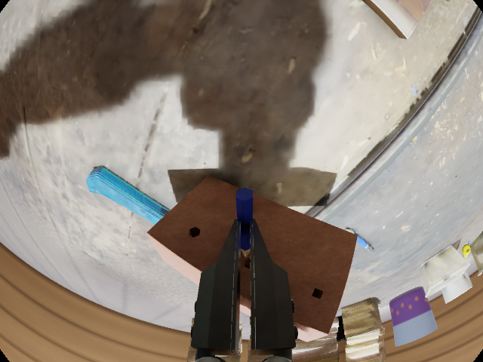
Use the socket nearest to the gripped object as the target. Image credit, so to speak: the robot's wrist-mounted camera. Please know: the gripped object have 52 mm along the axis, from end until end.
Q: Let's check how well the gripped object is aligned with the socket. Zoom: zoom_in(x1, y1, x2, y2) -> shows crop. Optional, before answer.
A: zoom_in(200, 210, 300, 310)
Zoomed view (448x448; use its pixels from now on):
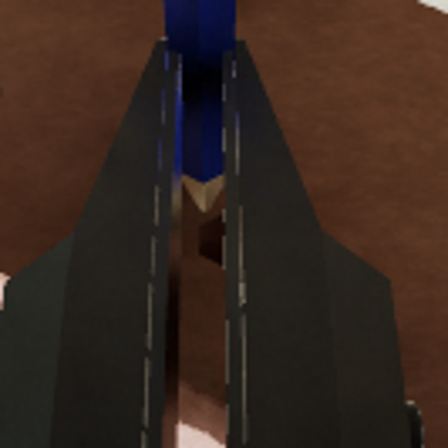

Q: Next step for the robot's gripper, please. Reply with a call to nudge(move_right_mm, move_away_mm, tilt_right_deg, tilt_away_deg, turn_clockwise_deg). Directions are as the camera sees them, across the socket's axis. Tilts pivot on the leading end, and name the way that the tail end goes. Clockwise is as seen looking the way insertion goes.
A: nudge(3.3, -1.7, 2, -1, 0)

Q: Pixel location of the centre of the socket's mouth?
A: [227, 239]

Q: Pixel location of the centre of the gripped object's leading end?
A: [205, 208]

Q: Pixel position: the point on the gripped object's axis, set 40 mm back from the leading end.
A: [200, 15]

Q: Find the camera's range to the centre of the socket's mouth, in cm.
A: 12.9 cm

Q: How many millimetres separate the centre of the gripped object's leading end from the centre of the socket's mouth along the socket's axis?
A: 5.8 mm

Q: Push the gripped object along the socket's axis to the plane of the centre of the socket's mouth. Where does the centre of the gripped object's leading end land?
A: [204, 227]
